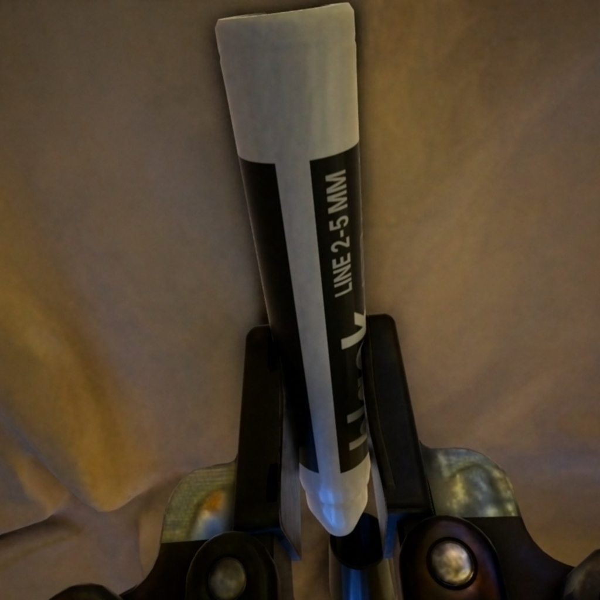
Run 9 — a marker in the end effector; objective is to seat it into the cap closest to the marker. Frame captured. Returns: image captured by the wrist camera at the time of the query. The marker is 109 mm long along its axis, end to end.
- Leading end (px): [339, 520]
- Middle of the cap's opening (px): [359, 538]
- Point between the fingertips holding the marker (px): [321, 346]
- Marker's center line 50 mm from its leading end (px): [322, 365]
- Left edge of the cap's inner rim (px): [331, 540]
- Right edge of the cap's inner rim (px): [387, 536]
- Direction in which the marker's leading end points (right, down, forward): [0.11, 0.84, 0.53]
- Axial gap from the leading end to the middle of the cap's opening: 11.0 mm
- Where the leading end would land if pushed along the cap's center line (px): [342, 546]
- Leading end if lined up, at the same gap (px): [356, 512]

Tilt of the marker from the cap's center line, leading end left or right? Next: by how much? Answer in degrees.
0°

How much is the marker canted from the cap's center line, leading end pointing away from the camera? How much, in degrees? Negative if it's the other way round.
1

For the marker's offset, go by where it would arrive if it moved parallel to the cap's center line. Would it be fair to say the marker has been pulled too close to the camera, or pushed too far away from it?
pulled

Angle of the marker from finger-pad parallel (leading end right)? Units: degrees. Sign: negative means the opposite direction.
0

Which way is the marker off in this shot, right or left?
It's off to the left.
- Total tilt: 1°
